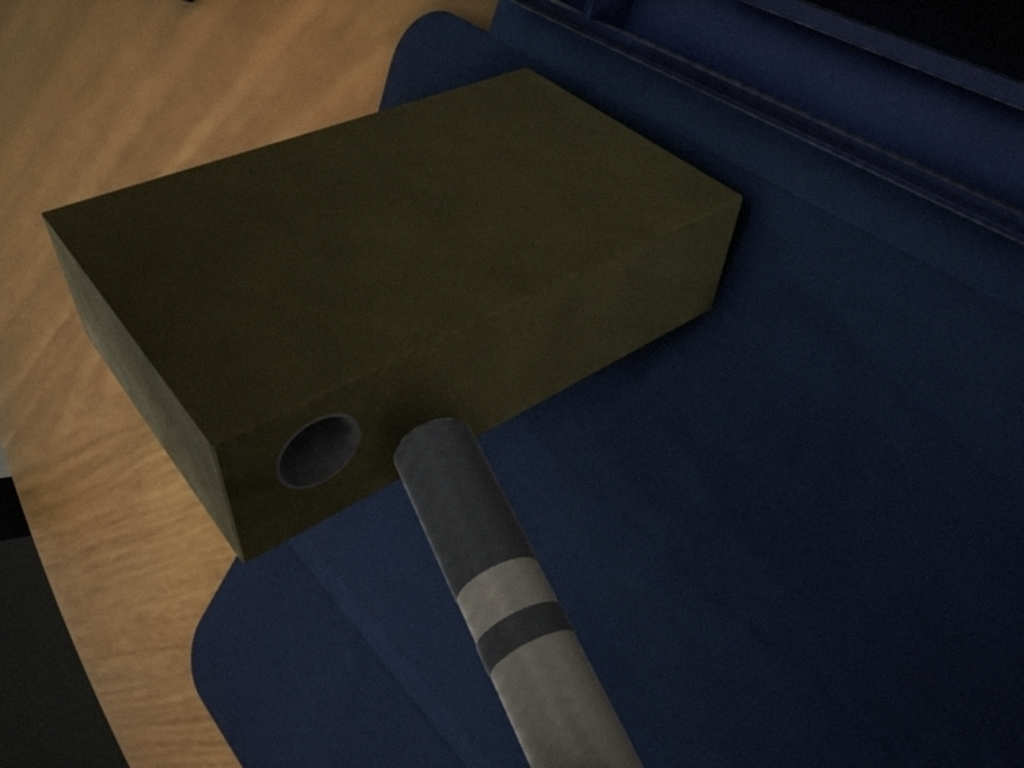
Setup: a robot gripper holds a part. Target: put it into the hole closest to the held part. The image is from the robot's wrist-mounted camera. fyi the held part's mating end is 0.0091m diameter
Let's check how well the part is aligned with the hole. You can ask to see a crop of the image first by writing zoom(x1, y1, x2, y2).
zoom(140, 190, 700, 750)
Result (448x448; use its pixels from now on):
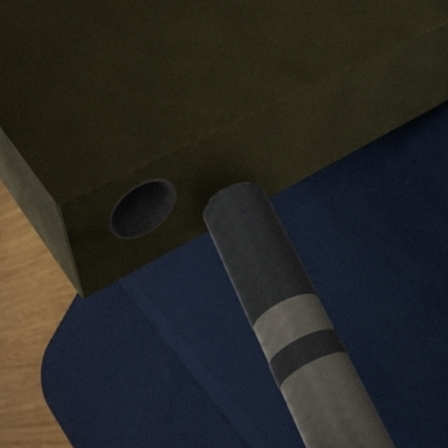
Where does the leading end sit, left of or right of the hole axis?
right
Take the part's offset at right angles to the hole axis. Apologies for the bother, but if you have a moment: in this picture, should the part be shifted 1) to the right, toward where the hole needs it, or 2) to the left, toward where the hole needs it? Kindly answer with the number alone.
2
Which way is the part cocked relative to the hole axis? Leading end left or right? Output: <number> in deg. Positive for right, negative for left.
15
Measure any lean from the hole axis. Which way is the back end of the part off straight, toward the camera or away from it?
Away from the camera, by 2°.
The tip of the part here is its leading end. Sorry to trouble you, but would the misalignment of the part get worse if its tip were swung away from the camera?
No
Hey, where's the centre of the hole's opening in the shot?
(143, 209)
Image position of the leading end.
(232, 200)
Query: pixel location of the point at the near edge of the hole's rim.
(127, 193)
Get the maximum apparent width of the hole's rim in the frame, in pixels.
71
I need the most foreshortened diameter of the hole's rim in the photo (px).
42
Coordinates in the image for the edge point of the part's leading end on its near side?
(221, 186)
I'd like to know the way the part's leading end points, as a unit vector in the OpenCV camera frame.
[-0.42, -0.74, 0.53]
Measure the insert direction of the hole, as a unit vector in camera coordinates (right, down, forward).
[-0.63, -0.57, 0.53]
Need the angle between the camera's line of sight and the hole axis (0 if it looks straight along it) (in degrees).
53
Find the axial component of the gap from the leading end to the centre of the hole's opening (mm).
8.0
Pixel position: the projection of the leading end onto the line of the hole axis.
(174, 246)
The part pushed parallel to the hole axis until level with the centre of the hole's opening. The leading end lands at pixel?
(200, 167)
